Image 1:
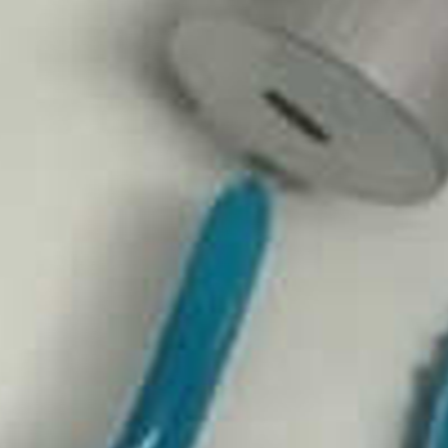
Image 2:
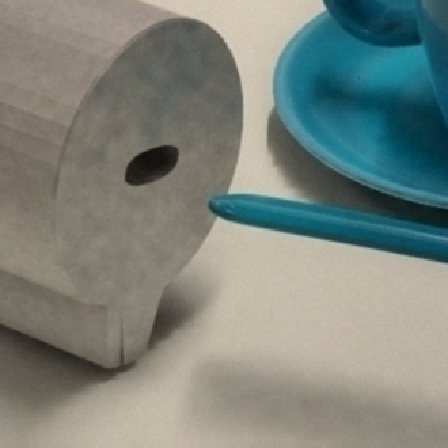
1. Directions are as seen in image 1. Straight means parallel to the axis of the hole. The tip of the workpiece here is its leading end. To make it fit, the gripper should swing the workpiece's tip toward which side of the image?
Right

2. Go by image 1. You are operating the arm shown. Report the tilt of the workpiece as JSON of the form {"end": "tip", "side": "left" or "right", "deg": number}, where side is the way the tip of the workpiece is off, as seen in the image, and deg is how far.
{"end": "tip", "side": "left", "deg": 13}

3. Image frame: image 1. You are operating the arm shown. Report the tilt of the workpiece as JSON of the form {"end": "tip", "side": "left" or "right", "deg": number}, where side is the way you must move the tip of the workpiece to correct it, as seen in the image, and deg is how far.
{"end": "tip", "side": "right", "deg": 13}

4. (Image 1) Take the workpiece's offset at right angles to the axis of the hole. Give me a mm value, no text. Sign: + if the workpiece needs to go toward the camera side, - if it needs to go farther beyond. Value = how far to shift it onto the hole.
4

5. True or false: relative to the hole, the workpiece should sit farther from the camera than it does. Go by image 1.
False

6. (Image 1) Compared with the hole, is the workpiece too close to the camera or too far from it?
Too far
